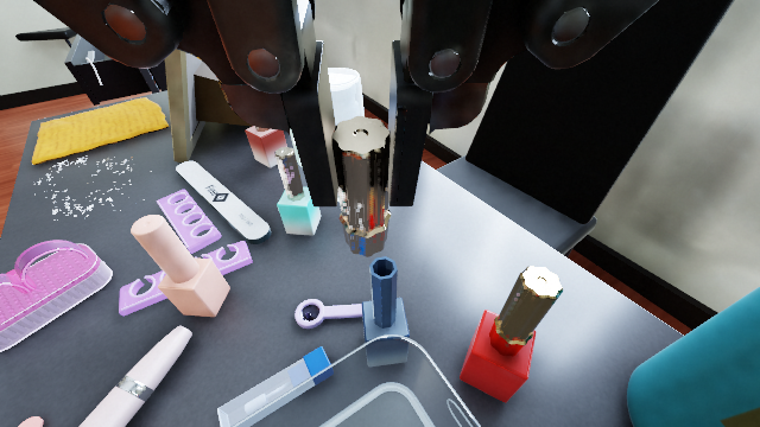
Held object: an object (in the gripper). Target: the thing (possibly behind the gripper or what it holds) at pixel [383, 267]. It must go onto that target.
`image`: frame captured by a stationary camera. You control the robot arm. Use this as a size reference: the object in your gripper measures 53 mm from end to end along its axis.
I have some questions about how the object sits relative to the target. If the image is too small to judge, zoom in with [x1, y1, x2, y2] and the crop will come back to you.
[280, 90, 490, 300]
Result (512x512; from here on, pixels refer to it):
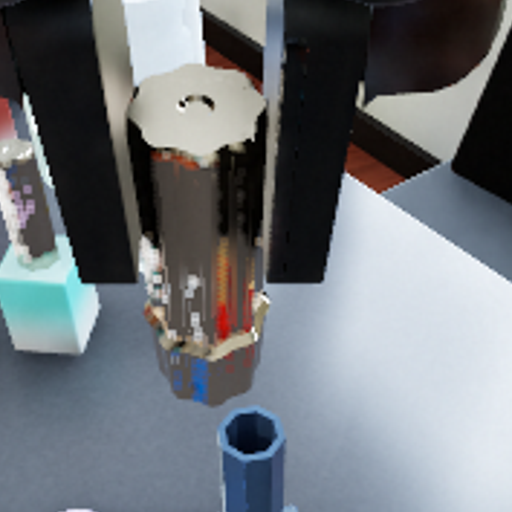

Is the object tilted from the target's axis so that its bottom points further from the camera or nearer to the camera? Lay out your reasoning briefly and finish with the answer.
If it were straight, the object would be seen about 42° from end-on
It's seen about 31° from end-on
Its back end leans 42 - 31 = 11° nearer to the camera, so its bottom points further from the camera
Answer: Further

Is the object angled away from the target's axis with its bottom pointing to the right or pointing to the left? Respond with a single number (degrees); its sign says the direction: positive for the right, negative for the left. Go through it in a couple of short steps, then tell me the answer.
Bottom at (209, 361)
50 mm back along its center line: (197, 129)
If it were straight, that would be at (188, 80)
The difference has a component of 9.0 px to the right
At about 8.77 px/mm, that's 9.0 / 8.77 = 1.0 mm
Its back end leans asin(1.0 / 50) = 1° that way, so its bottom points to the left
Answer: -1

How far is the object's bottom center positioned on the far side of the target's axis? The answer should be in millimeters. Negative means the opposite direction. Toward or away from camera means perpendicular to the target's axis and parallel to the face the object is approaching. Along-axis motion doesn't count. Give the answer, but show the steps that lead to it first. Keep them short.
Bottom at (209, 361), target at (251, 432)
Gap along the axis ≈ 26.6 mm
Pushed straight on, it lands at (217, 454)
Its miss has a component of 19.8 px nearer to the camera
Scale that way ≈ 4.31 px/mm
Offset = 19.8 / 4.31 = 4.6 mm
Answer: -4.6
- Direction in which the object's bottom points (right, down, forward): [-0.01, 0.58, 0.82]
